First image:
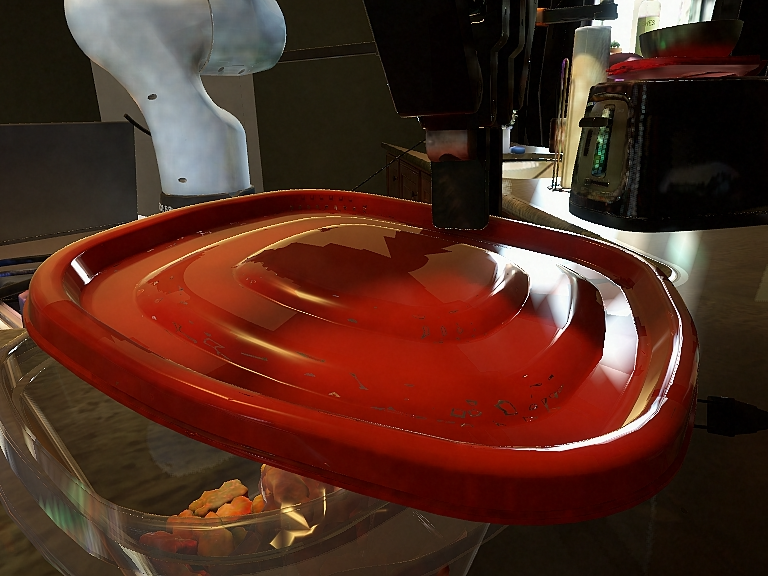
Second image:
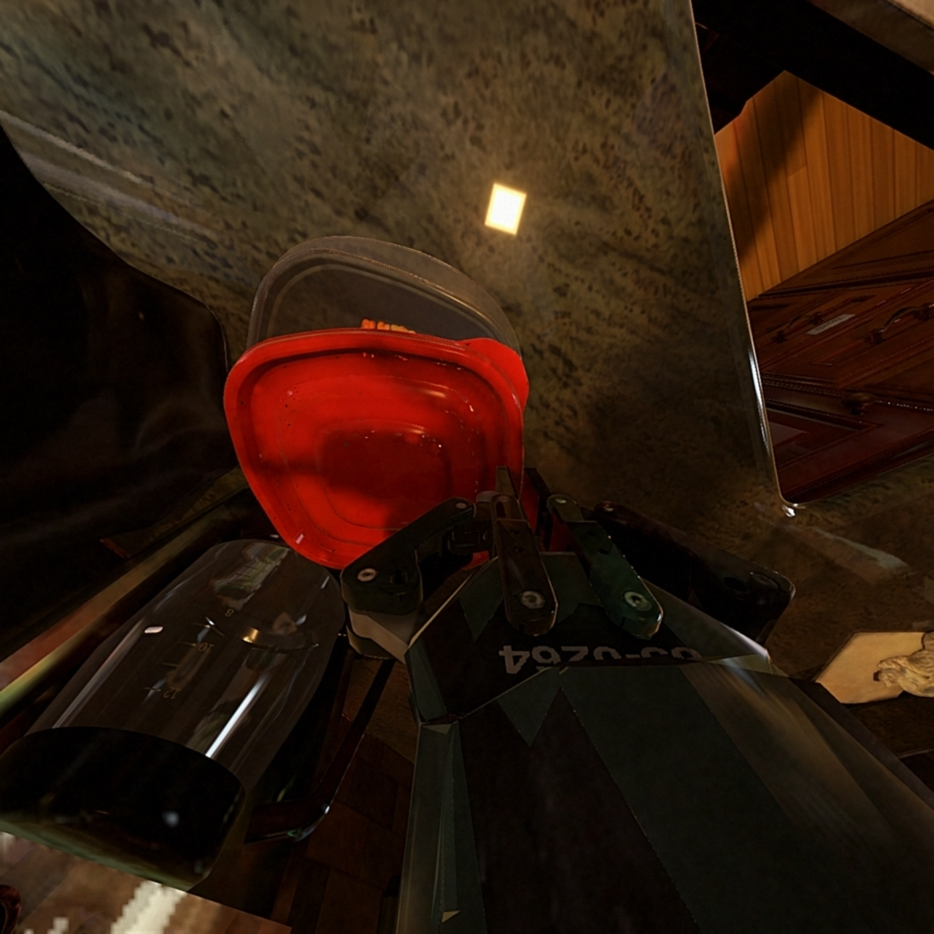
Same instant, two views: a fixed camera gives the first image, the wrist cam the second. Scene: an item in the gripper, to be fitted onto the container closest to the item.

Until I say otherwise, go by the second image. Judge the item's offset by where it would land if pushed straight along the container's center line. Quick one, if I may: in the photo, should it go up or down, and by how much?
Up, 29.9 mm

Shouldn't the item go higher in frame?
Yes

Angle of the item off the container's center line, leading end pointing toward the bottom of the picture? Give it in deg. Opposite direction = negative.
-7.9

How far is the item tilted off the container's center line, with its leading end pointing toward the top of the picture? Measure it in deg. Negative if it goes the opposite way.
7.9

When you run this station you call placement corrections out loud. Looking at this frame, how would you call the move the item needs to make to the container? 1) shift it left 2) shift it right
1
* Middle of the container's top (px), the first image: [288, 326]
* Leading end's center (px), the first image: [384, 281]
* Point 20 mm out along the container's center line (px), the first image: [283, 265]
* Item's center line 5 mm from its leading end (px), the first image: [386, 265]
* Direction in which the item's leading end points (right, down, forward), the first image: [-0.09, 0.92, 0.38]
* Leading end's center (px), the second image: [392, 472]
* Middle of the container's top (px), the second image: [378, 415]
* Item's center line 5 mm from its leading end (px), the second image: [390, 477]
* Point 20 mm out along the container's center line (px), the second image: [368, 425]
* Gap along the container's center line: 15.5 mm
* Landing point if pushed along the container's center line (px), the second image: [398, 462]
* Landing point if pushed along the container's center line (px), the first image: [386, 329]

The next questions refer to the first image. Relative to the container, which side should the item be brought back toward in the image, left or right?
Left

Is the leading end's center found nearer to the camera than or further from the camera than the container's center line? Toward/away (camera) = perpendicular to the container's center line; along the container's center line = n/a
Nearer
